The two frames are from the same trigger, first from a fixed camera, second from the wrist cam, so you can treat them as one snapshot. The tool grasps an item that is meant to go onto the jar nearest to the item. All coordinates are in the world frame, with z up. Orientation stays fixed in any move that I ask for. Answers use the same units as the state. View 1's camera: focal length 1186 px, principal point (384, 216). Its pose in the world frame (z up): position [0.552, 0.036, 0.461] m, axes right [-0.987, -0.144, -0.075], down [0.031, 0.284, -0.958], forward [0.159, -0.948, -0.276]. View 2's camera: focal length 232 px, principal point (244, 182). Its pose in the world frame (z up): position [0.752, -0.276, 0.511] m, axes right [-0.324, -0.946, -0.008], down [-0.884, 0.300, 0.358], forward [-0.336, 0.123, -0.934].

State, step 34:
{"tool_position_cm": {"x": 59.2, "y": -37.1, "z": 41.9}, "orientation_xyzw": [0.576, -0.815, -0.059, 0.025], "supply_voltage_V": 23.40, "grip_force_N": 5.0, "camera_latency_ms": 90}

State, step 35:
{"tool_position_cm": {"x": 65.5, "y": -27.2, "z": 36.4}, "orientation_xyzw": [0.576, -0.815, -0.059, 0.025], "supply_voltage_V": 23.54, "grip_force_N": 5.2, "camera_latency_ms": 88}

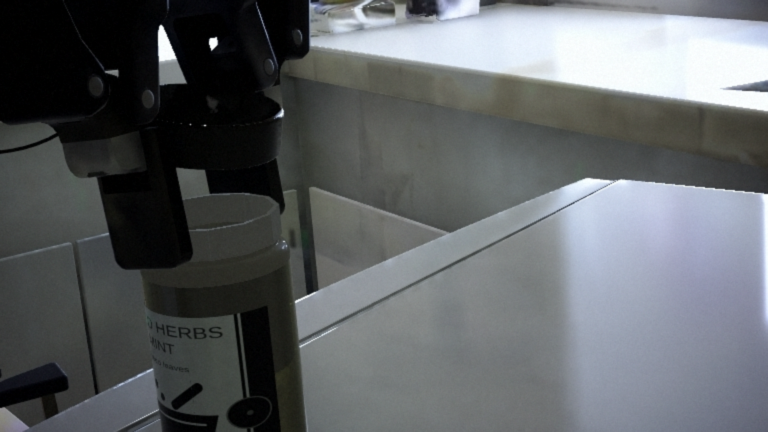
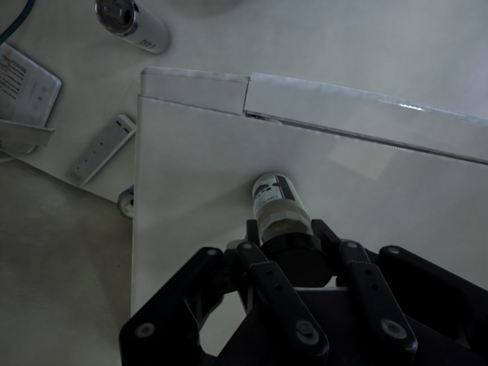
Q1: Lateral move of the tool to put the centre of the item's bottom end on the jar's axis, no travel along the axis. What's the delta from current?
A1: {"x": 0.0, "y": 0.0, "z": 0.0}

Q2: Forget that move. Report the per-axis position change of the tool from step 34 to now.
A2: {"x": 6.3, "y": 9.9, "z": -5.5}
